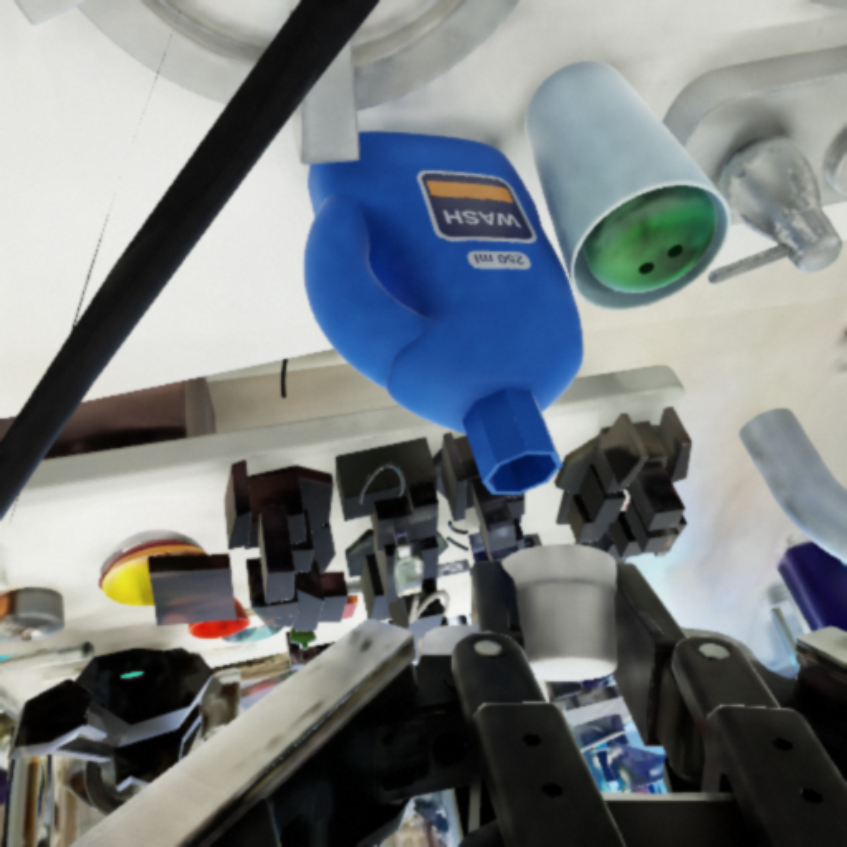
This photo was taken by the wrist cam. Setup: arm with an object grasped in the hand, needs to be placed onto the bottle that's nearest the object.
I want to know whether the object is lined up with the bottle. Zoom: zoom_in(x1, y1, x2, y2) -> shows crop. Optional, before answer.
zoom_in(370, 390, 720, 740)
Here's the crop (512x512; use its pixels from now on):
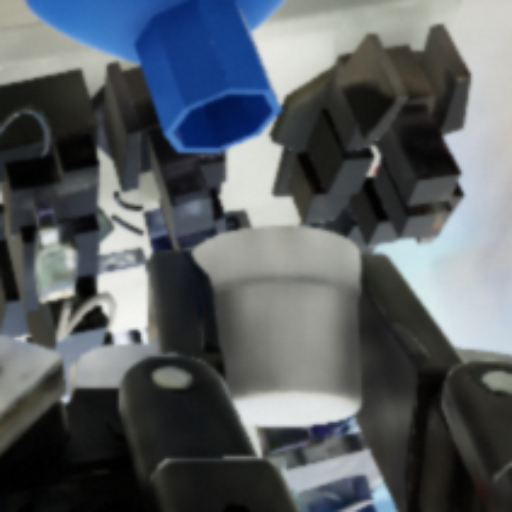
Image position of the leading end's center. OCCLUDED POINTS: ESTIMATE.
(273, 256)
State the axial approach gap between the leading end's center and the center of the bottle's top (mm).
24 mm
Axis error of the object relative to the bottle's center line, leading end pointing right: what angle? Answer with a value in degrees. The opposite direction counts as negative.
15
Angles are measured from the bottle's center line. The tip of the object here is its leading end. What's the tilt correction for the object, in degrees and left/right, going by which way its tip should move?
15° left
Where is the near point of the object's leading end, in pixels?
(262, 225)
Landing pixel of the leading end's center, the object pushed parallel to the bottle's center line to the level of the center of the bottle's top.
(224, 122)
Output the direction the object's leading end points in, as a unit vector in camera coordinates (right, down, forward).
[0.03, -0.85, 0.52]
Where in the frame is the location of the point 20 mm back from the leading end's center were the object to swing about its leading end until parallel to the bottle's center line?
(320, 384)
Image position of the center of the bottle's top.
(223, 122)
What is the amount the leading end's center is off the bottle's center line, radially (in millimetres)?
0 mm
